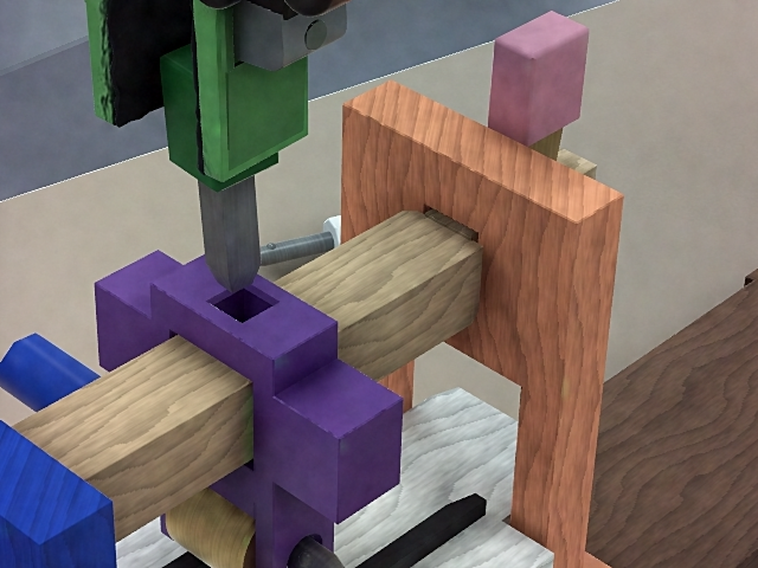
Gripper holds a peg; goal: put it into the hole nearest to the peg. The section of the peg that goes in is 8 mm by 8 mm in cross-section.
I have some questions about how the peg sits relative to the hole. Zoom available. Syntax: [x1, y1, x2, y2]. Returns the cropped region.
[100, 70, 360, 330]
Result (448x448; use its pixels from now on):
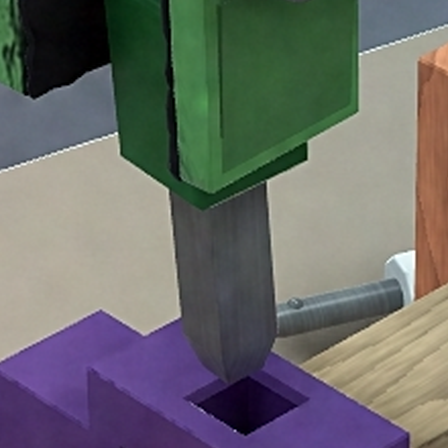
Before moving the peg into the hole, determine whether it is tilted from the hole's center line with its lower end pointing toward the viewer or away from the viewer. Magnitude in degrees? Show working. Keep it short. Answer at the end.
If it were straight, the peg would be seen about 55° from end-on
It's seen about 53° from end-on
Its tail end leans 55 - 53 = 2° toward the viewer, so its lower end points away from the viewer
Answer: 2° away
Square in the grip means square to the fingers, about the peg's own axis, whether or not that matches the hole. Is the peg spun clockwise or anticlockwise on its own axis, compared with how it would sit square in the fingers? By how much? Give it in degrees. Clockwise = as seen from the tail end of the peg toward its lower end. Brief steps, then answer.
Across its lower end, its midline runs from [212, 378] to [253, 357]
Square in the fingers, that would run from [215, 379] to [251, 356]
So it's rolled about 7° clockwise
Answer: 7° clockwise
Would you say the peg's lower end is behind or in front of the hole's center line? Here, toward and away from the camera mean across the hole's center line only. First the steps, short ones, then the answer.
Lower end at [233, 367], hole at [246, 398]
Gap along the axis ≈ 5.5 mm
Pushed straight in, it lands at [234, 406]
Its miss has a component of 7.6 px toward the viewer
Scale that way ≈ 5.05 px/mm
Offset = 7.6 / 5.05 = 1.5 mm
Answer: in front
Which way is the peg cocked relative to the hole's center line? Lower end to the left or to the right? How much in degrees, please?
3° right
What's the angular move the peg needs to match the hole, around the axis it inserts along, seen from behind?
6 degrees counterclockwise
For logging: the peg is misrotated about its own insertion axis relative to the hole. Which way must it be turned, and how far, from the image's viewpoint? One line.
counterclockwise 6 degrees
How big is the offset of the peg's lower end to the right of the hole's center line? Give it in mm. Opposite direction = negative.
-1.5
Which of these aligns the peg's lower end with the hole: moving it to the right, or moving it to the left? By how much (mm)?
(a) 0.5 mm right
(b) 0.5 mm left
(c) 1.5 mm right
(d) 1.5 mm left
c
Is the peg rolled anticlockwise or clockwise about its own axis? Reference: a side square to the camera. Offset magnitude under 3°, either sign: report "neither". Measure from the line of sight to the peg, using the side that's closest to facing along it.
anticlockwise
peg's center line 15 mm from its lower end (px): [224, 260]
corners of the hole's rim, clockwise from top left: [189, 398], [248, 366], [303, 399], [245, 432]
